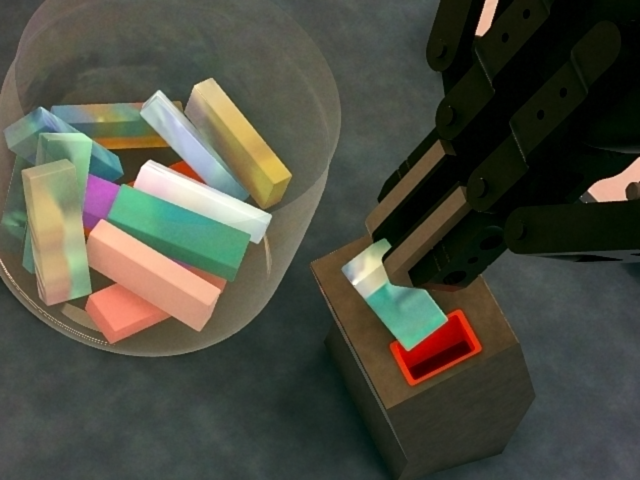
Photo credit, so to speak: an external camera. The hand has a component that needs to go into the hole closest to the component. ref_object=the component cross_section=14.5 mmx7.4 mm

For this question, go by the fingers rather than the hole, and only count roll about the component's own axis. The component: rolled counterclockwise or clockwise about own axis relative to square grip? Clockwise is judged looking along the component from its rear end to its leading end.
counterclockwise
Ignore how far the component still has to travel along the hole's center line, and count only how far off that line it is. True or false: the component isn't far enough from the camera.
False
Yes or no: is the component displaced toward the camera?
No
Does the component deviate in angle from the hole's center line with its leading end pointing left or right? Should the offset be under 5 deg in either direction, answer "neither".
right
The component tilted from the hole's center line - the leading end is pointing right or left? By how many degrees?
10 deg right
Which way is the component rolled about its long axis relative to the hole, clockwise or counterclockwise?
counterclockwise
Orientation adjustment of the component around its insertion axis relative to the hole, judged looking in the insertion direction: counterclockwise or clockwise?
clockwise
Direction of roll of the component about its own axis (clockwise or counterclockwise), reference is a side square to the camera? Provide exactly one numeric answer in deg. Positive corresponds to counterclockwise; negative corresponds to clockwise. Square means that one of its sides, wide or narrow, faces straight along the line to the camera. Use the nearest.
-1
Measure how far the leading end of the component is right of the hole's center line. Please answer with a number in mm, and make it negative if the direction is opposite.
-1.6
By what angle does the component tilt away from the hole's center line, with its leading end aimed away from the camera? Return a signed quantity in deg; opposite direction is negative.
-7
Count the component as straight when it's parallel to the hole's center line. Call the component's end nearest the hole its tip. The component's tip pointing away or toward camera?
toward
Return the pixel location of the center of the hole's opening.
(435, 347)
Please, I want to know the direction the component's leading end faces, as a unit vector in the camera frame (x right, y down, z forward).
[0.37, 0.46, 0.81]
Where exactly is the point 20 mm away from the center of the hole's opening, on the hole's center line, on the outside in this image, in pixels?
(424, 319)
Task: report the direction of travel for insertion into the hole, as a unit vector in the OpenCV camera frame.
[0.19, 0.42, 0.89]
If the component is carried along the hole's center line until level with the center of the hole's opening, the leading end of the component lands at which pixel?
(426, 338)
